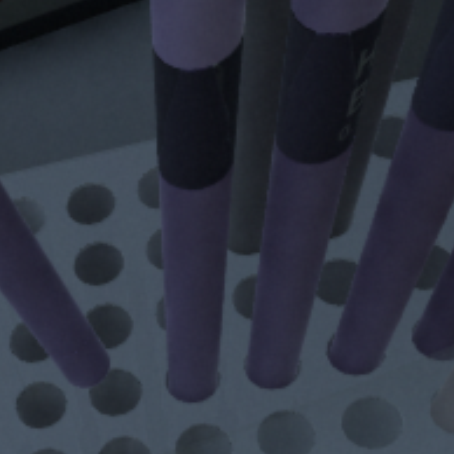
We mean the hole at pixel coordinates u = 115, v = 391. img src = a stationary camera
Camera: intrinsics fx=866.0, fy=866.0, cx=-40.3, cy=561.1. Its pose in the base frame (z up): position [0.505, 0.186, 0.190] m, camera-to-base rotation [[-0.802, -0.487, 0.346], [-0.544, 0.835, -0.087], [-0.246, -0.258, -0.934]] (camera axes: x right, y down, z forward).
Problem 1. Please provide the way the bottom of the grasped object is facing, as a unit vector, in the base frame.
[-0.18, -0.10, -0.98]

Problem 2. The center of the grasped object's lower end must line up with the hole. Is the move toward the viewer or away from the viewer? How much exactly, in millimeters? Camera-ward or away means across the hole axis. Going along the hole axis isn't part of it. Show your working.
Bottom at (89, 369), hole at (115, 391)
Gap along the axis ≈ 3.3 mm
Pushed straight in, it lands at (91, 377)
Its miss has a component of 18.8 px away from the viewer
Scale that way ≈ 4.92 px/mm
Offset = 18.8 / 4.92 = 3.8 mm
So: toward, 3.8 mm

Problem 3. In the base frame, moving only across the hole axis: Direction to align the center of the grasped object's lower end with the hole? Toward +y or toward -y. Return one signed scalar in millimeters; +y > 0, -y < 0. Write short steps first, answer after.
Move to the right ≈ 3.7 mm, along [-0.74, -0.67, 0.00]
Move away from the viewer ≈ -3.8 mm, along [0.67, -0.74, 0.00]
y: 3.7 × -0.67 + -3.8 × -0.74 = 0.3 mm
So: +0.3

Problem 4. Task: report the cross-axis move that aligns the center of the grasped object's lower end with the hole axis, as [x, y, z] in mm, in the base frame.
[-5.3, 0.4, 0.0]

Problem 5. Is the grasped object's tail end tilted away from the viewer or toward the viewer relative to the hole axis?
away

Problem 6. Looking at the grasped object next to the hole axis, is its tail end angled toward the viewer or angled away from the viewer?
away

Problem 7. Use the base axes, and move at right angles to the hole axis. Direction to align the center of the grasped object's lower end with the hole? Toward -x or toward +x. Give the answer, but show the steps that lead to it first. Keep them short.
Move to the right ≈ 3.7 mm, along [-0.74, -0.67, 0.00]
Move away from the viewer ≈ -3.8 mm, along [0.67, -0.74, 0.00]
x: 3.7 × -0.74 + -3.8 × 0.67 = -5.3 mm
So: -x

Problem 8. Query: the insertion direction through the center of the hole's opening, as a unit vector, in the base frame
[0.00, 0.00, -1.00]

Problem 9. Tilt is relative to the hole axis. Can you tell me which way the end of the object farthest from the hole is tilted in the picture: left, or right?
Left
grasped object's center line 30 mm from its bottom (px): (28, 281)
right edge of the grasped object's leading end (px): (112, 361)
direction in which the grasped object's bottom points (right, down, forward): [0.44, 0.25, 0.86]
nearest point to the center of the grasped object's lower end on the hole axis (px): (113, 383)
